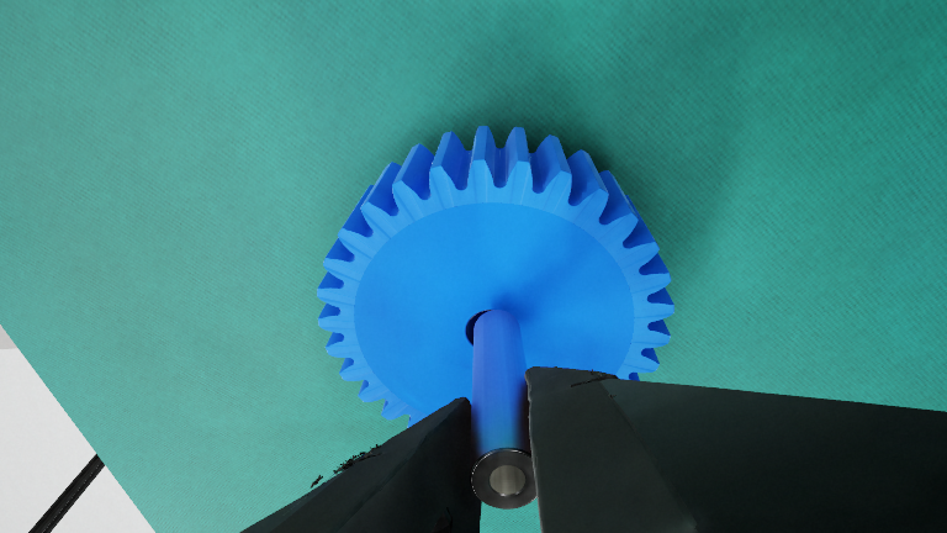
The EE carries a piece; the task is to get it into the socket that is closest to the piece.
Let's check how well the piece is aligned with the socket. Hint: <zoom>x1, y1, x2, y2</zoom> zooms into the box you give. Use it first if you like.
<zoom>340, 233, 640, 533</zoom>
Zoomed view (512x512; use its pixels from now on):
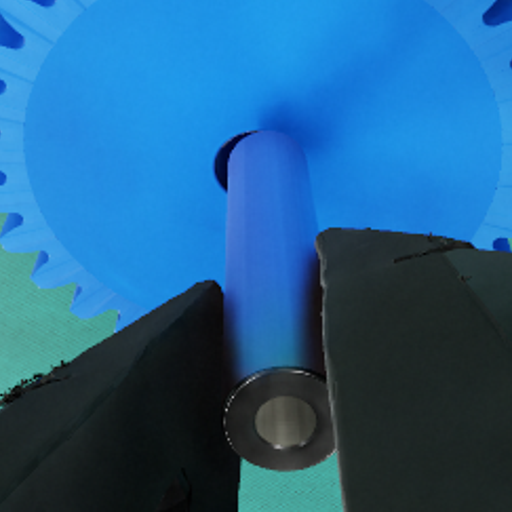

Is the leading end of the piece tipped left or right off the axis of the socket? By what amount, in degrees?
2° left

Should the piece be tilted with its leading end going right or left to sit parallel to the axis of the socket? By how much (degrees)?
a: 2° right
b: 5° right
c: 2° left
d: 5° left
a

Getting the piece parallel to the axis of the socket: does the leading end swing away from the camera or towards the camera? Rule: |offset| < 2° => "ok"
Towards

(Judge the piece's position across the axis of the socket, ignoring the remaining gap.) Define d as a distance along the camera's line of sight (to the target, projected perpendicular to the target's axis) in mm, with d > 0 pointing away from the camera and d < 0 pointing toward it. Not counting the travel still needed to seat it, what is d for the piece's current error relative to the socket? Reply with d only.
-5.1

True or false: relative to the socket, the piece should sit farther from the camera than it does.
True

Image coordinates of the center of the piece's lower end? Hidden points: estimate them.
(267,165)

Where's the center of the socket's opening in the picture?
(259,168)

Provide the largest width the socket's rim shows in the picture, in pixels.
85

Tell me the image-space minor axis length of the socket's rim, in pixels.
69

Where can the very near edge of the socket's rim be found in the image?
(260,133)

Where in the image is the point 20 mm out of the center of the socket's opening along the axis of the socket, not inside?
(257,255)

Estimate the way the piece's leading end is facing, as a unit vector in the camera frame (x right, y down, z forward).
[0.01, -0.32, 0.95]

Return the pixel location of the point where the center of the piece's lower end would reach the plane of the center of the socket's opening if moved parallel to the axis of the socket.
(268,143)
